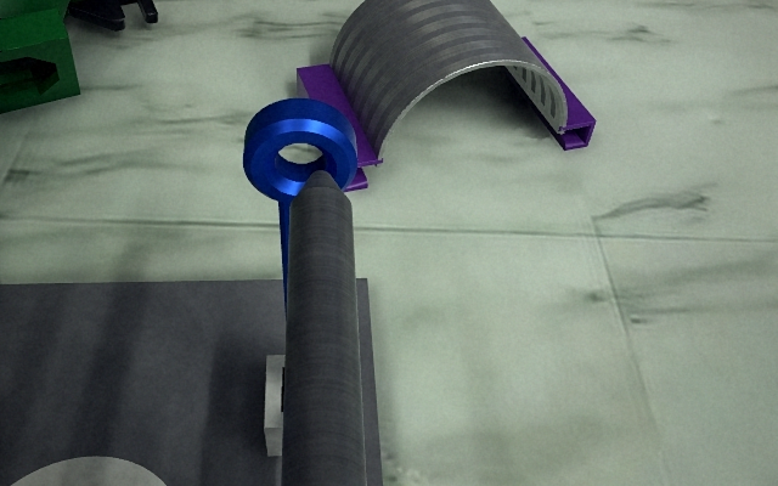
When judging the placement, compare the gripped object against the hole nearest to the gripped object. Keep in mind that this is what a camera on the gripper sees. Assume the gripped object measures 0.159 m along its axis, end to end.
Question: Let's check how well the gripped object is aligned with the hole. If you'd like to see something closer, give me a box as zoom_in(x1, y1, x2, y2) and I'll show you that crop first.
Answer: zoom_in(50, 0, 530, 480)
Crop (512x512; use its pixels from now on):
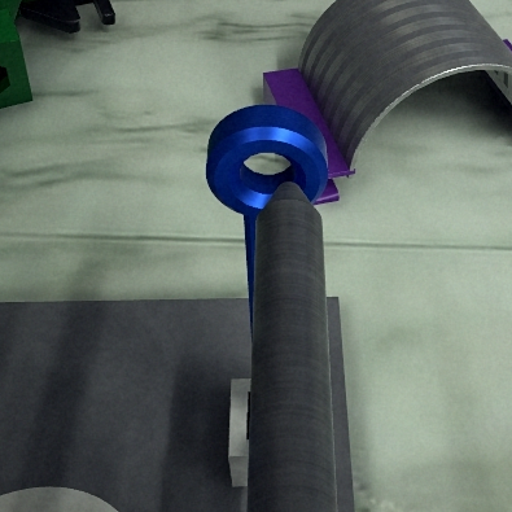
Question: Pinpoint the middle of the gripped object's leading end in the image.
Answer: (288, 189)
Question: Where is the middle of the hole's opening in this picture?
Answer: (267, 181)
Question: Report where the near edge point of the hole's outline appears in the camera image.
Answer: (266, 152)
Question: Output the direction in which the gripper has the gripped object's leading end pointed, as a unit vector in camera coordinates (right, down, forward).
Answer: [-0.07, -0.73, 0.68]
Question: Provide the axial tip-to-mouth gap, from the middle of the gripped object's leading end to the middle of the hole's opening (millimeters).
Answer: 25
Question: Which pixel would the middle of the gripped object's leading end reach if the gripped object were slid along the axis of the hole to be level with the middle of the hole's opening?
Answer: (287, 110)
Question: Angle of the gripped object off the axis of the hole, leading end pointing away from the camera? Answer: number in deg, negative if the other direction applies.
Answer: 0
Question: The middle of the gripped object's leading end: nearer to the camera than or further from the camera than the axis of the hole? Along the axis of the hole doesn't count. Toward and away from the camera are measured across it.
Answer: nearer
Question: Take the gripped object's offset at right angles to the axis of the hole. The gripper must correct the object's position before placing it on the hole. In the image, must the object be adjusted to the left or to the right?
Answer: To the left
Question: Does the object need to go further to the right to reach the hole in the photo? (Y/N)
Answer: N
